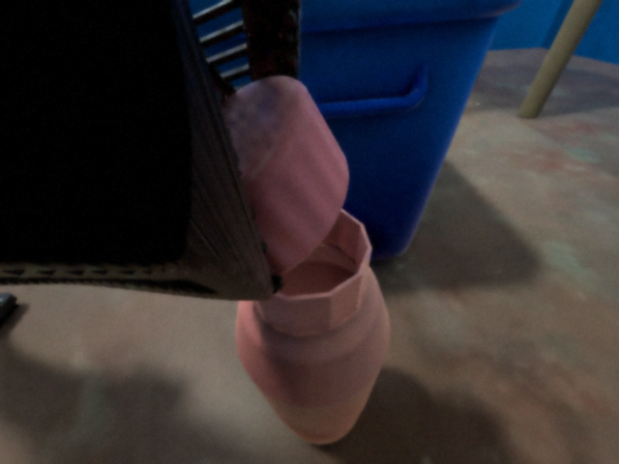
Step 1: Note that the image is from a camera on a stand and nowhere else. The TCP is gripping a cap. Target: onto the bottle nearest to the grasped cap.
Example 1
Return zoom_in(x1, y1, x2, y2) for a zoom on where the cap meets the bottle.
zoom_in(130, 100, 420, 390)
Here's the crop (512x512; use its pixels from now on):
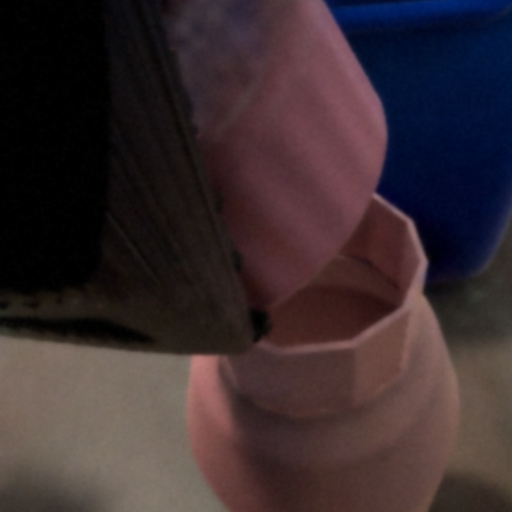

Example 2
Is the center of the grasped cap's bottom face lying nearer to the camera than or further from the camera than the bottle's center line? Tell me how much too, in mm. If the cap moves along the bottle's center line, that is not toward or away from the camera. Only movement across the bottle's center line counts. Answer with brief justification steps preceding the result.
Lower end at x=254, y=188, bottle at x=307, y=251
Gap along the axis ≈ 15.8 mm
Pushed straight on, it lands at x=266, y=249
Its miss has a component of 8.2 px further from the camera
Scale that way ≈ 3.44 px/mm
Offset = 8.2 / 3.44 = 2.4 mm
Answer: 2.4 mm further

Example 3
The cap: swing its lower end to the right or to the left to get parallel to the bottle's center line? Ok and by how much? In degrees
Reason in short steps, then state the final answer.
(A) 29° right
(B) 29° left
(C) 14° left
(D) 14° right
Lower end at x=254, y=188
10 mm back along its center line: x=217, y=155
If it were straight, that would be at x=245, y=140
The difference has a component of 29.2 px to the left
At about 6.1 px/mm, that's 29.2 / 6.1 = 4.8 mm
Its rear end leans asin(4.8 / 10) = 29° that way, so its lower end points to the right
Answer: B

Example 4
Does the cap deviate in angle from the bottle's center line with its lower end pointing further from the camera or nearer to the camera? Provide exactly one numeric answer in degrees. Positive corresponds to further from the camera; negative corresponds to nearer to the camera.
+7
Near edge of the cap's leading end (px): x=277, y=310
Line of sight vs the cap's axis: 54°
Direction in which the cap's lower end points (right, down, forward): [0.50, 0.48, 0.72]
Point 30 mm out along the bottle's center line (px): x=292, y=118
